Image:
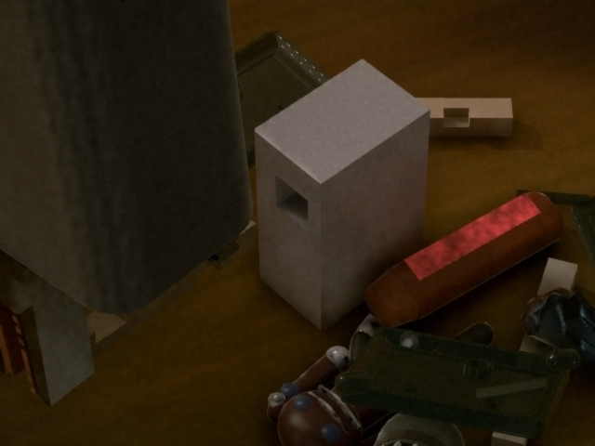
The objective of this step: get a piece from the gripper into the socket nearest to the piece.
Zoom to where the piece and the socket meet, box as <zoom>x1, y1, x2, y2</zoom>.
<zoom>200, 130, 340, 270</zoom>
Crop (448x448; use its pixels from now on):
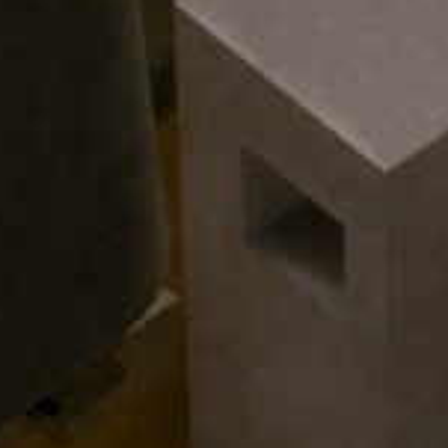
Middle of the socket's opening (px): (293, 233)
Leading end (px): (138, 311)
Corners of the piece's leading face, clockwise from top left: (103, 249), (179, 298), (174, 373), (98, 323)
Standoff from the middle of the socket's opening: 20.1 mm
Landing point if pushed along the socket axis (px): (306, 197)
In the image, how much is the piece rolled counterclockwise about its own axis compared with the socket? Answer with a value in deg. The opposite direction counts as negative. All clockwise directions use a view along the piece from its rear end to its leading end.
2.4
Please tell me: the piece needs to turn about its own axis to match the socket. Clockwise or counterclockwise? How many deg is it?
Clockwise, 2.4 deg
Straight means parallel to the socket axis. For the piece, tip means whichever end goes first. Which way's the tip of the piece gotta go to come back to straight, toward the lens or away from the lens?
Toward
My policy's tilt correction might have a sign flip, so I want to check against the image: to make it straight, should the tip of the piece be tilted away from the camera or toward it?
The tip should be tilted toward the camera.
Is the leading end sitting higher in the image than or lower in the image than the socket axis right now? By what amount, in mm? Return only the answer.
Higher, 2.0 mm
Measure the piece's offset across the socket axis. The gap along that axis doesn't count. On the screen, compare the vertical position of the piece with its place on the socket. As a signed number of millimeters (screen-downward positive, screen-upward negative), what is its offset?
-2.0 mm
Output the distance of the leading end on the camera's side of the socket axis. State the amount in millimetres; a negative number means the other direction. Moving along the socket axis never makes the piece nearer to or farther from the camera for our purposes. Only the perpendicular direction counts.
6.5
